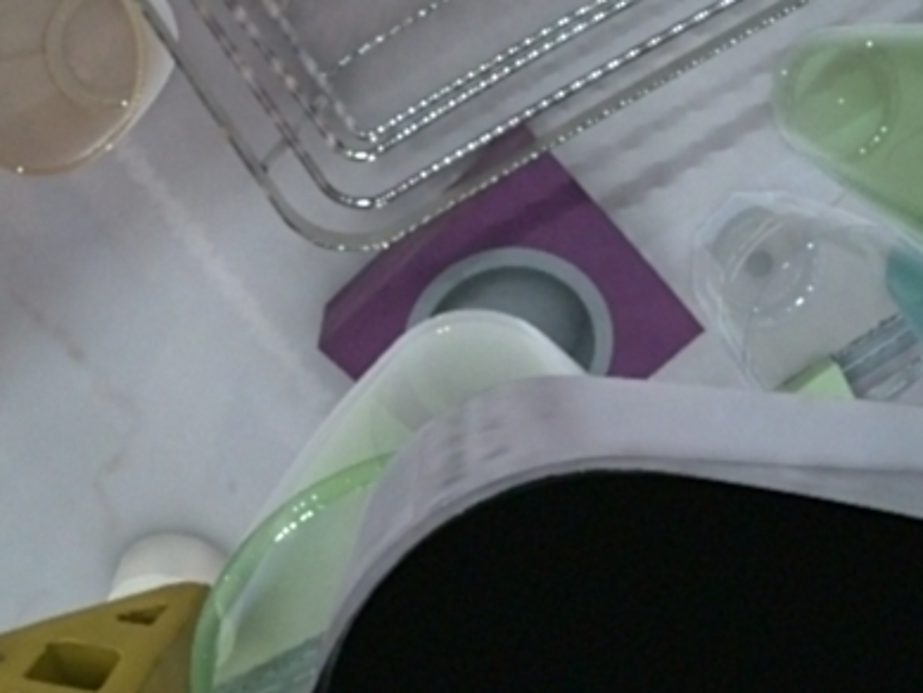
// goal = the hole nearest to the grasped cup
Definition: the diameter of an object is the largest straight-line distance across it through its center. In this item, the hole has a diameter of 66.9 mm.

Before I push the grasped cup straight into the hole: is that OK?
Not yet. Tilt the grasped cup's rear end 11 deg away from the camera, pivoting on its leading end. Move the grasped cup 16 mm right and 22 mm away from the camera. Then push it straight in.
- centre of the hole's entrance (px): x=509, y=349
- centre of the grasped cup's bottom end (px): x=473, y=412
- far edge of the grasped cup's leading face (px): x=497, y=505
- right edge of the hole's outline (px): x=594, y=327
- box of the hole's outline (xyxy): [421, 265, 595, 425]
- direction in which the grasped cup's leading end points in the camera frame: [0.00, -0.26, 0.96]
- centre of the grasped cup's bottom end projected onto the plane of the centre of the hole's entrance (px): x=454, y=307
